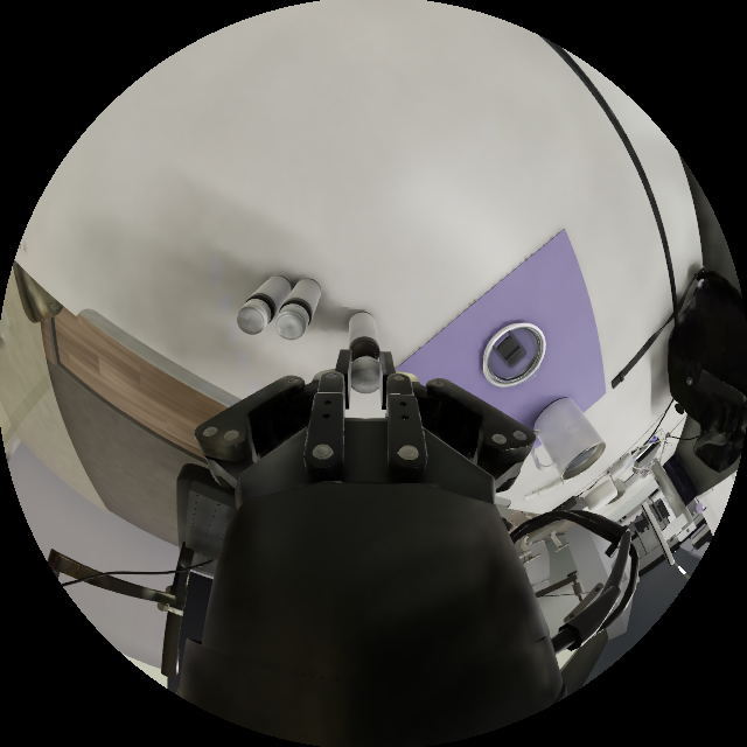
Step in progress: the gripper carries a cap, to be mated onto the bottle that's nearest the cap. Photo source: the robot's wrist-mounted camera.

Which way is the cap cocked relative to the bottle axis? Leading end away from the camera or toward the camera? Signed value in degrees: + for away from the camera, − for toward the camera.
-2

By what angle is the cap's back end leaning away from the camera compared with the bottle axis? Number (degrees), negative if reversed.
2

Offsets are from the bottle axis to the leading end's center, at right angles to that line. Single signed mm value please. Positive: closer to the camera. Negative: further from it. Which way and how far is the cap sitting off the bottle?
1.9

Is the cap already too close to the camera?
Yes

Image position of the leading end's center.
x=365, y=369

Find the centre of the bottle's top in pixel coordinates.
x=364, y=360

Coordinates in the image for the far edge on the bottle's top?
x=365, y=369

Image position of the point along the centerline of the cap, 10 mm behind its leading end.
x=365, y=378

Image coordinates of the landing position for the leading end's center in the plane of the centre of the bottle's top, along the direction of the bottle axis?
x=365, y=358
